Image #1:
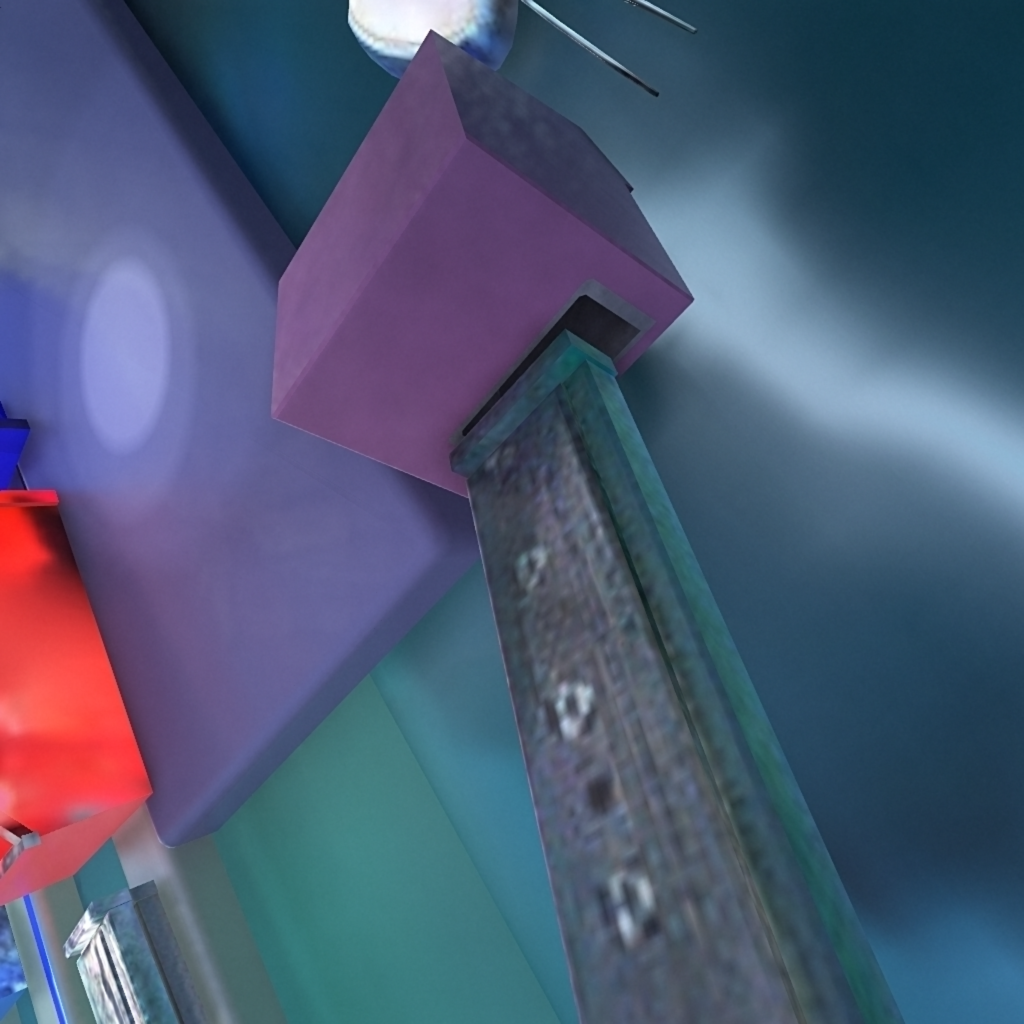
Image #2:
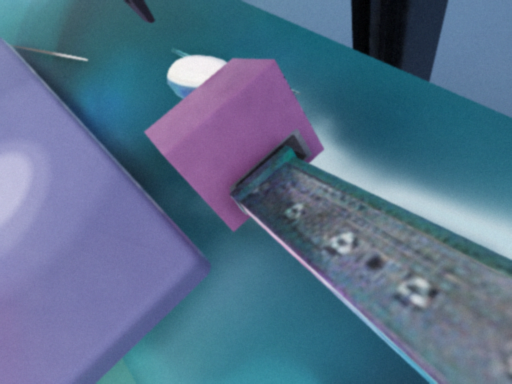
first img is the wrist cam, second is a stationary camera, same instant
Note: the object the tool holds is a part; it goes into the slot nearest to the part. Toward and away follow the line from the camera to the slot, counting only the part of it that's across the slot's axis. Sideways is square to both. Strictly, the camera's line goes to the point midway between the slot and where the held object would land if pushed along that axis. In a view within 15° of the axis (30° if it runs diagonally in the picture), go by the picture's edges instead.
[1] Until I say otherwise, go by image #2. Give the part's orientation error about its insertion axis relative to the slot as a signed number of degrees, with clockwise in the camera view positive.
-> 2°

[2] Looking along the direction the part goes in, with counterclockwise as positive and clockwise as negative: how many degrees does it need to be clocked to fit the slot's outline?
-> 2°

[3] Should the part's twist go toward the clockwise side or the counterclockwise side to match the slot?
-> counterclockwise

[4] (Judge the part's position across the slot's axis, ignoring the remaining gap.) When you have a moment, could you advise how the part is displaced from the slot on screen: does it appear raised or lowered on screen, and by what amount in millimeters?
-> Lowered, 5.8 mm

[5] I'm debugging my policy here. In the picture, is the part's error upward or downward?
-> Downward

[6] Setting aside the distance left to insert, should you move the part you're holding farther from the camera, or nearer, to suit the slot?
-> Farther

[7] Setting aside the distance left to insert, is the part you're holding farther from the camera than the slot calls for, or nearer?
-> Nearer

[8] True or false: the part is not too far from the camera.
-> True
